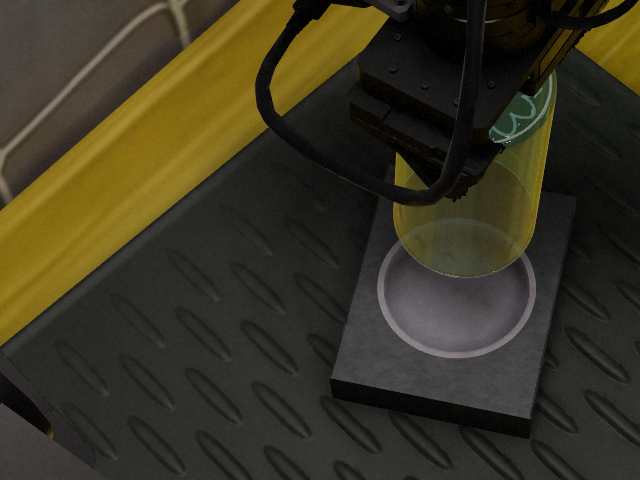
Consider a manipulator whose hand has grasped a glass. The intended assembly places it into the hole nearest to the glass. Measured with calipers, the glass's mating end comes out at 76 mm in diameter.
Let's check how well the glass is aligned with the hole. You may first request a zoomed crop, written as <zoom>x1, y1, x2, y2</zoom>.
<zoom>230, 60, 620, 450</zoom>
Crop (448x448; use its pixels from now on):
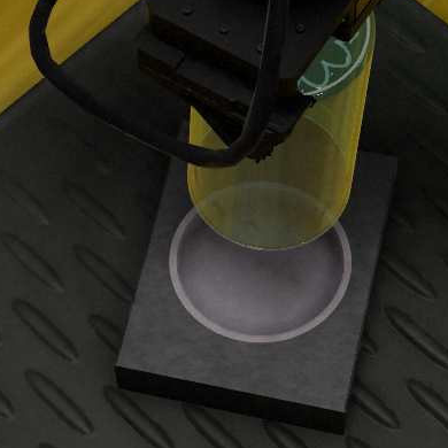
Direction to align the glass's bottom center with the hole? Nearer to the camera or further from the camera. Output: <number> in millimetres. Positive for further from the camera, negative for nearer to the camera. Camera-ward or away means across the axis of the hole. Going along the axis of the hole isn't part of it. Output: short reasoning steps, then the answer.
Bottom at (269, 177), hole at (260, 260)
Gap along the axis ≈ 10.4 mm
Pushed straight in, it lands at (269, 188)
Its miss has a component of 71.7 px further from the camera
Scale that way ≈ 1.88 px/mm
Offset = 71.7 / 1.88 = 38.1 mm
=> -38.1
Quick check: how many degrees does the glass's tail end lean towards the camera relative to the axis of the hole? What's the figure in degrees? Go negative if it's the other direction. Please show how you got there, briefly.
Bottom at (269, 177)
20 mm back along its center line: (271, 157)
If it were straight, that would be at (269, 155)
The difference has a component of 2.1 px nearer to the camera
At about 1.88 px/mm, that's 2.1 / 1.88 = 1.1 mm
Its tail end leans asin(1.1 / 20) = 3° that way, so its bottom points further from the camera
=> +3
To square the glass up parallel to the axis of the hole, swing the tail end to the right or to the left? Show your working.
Bottom at (269, 177)
20 mm back along its center line: (271, 157)
If it were straight, that would be at (269, 155)
The difference has a component of 2.0 px to the right
At about 2.2 px/mm, that's 2.0 / 2.2 = 0.9 mm
Its tail end leans asin(0.9 / 20) = 3° that way, so its bottom points to the left
=> left
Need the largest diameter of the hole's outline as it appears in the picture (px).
167
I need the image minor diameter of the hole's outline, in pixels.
147
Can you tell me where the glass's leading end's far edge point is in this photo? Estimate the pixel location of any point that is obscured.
(269, 106)
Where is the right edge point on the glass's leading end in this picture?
(351, 179)
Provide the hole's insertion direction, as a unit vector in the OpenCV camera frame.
[0.08, 0.49, 0.87]
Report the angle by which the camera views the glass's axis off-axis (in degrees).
27
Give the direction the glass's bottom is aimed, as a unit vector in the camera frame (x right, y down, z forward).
[0.03, 0.44, 0.90]
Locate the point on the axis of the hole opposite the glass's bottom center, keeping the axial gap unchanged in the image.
(260, 249)
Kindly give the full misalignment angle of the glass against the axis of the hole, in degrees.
4
